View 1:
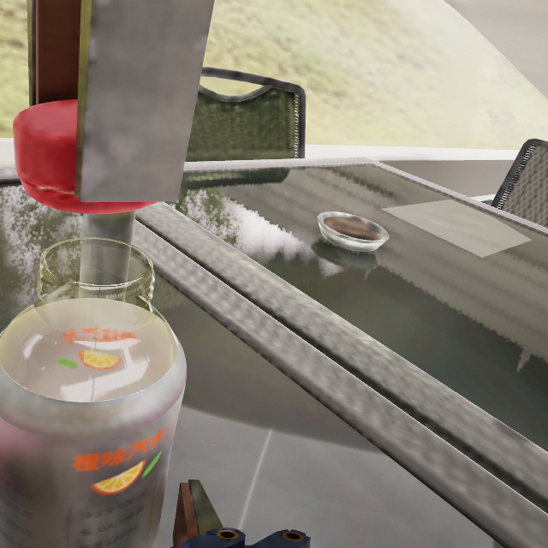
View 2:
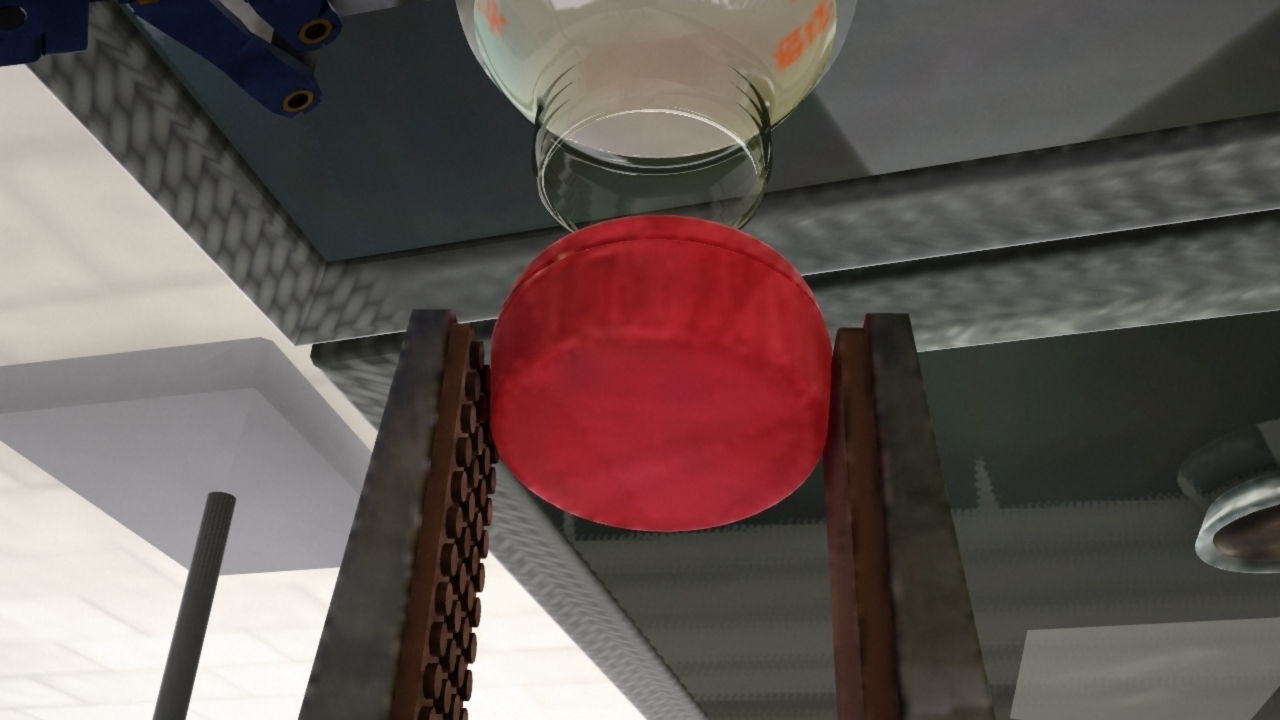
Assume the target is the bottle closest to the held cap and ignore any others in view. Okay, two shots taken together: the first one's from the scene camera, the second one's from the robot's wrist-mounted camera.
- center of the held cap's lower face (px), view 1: (103, 185)
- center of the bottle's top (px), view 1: (99, 260)
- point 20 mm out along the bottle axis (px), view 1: (103, 192)
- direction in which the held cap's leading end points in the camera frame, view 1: [-0.10, 0.84, 0.54]
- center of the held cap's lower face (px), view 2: (662, 325)
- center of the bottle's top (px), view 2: (651, 187)
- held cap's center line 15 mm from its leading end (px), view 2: (658, 424)
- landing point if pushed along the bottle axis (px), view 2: (663, 188)
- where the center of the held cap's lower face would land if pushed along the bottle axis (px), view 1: (98, 257)
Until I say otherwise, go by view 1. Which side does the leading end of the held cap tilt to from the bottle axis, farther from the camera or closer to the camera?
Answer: farther
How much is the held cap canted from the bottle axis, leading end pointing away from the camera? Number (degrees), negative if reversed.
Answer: +3.7
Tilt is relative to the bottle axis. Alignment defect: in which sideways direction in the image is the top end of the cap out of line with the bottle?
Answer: Left
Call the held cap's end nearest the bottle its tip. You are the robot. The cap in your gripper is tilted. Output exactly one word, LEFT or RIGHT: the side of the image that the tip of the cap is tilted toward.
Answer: RIGHT
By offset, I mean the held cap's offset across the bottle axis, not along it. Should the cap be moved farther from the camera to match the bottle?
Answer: No
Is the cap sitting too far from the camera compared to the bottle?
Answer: Yes
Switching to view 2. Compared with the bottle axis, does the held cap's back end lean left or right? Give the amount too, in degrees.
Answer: left, 1.3 deg
